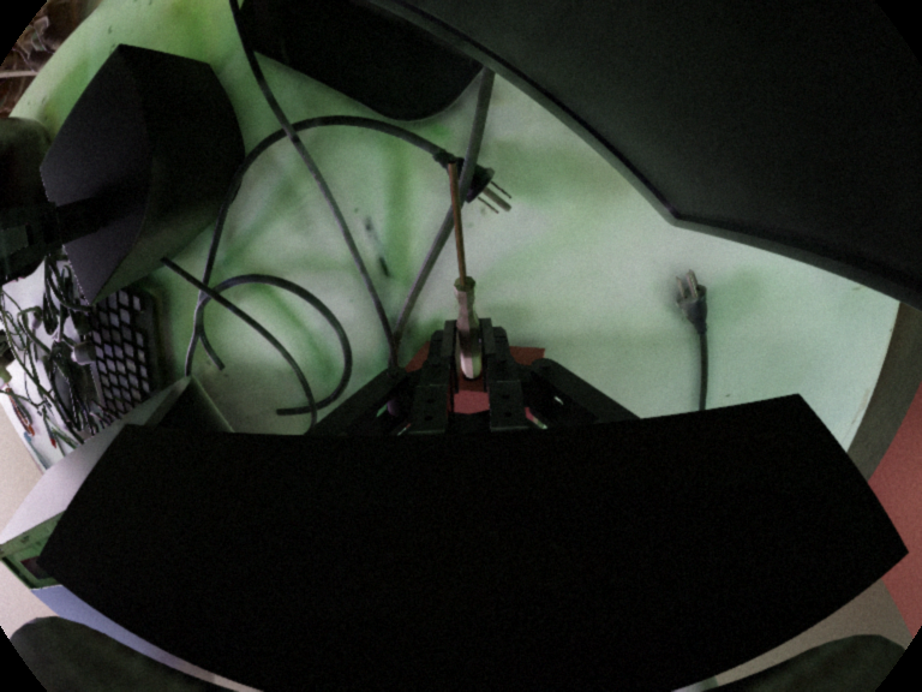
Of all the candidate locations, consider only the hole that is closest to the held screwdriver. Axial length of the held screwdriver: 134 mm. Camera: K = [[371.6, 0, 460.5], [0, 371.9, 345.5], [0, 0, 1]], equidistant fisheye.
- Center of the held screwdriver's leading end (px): (472, 371)
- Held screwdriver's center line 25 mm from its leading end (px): (469, 348)
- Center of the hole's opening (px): (471, 375)
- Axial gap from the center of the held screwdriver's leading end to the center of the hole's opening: 3.1 mm
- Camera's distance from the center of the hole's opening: 22.8 cm
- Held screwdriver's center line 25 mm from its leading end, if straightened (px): (469, 333)
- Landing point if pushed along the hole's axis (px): (472, 375)
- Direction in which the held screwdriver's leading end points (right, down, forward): [0.08, 0.56, 0.82]
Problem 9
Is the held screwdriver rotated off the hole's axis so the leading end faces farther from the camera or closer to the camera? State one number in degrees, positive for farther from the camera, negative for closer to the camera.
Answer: 29
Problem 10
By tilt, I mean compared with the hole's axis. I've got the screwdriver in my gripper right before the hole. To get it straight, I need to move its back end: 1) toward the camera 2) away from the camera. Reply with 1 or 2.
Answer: 2
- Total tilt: 29°
